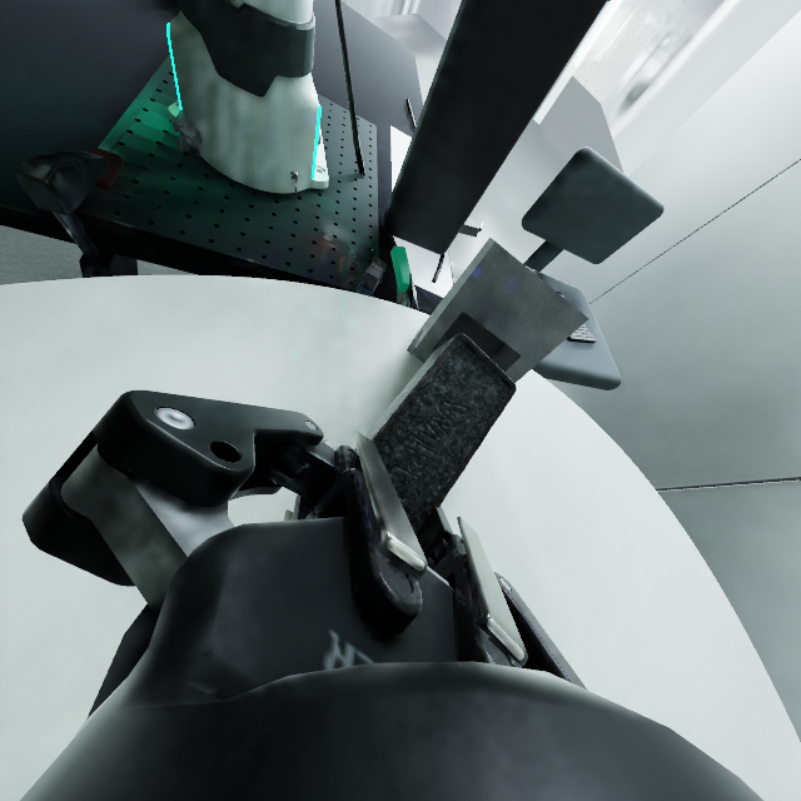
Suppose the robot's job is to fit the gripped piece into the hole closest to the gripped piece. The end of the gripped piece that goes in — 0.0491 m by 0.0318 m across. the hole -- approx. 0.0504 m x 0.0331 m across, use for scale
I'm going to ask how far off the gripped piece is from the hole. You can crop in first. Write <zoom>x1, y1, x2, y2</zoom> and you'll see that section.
<zoom>290, 200, 620, 530</zoom>
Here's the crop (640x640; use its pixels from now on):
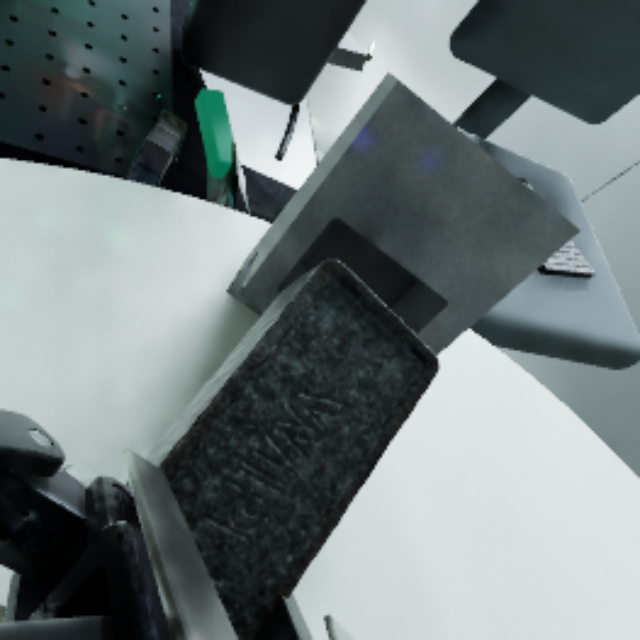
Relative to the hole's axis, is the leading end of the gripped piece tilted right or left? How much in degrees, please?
right, 32 deg
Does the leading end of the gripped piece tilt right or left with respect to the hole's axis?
right
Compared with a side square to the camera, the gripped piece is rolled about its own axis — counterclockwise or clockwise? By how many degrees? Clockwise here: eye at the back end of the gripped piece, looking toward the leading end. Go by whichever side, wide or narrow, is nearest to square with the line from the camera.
clockwise, 18 deg
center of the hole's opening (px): [360, 296]
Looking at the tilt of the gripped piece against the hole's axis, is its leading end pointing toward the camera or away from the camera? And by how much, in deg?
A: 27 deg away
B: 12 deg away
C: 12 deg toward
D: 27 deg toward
D
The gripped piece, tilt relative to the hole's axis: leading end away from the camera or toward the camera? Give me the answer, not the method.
toward
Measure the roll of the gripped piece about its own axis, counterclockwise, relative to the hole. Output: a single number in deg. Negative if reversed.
-5
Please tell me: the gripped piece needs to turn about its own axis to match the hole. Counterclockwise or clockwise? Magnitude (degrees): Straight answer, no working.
counterclockwise, 5 deg
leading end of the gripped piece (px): [361, 319]
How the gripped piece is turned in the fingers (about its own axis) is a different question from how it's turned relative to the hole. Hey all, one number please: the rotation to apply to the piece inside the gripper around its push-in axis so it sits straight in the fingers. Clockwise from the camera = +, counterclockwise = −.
-3°
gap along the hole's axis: 0.019 m
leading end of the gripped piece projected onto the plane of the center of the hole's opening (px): [361, 295]
